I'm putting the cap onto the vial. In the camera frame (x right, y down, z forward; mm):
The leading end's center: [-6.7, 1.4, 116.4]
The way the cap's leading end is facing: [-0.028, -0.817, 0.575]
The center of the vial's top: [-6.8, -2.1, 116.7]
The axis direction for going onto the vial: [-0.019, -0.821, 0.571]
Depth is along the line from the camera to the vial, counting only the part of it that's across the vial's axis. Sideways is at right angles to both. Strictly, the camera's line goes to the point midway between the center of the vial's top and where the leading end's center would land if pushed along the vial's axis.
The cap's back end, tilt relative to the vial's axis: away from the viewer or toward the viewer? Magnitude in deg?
0°

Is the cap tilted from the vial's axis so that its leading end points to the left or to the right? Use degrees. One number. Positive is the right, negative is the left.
0

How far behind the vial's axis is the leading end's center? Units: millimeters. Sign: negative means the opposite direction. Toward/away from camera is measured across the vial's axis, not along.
1.6
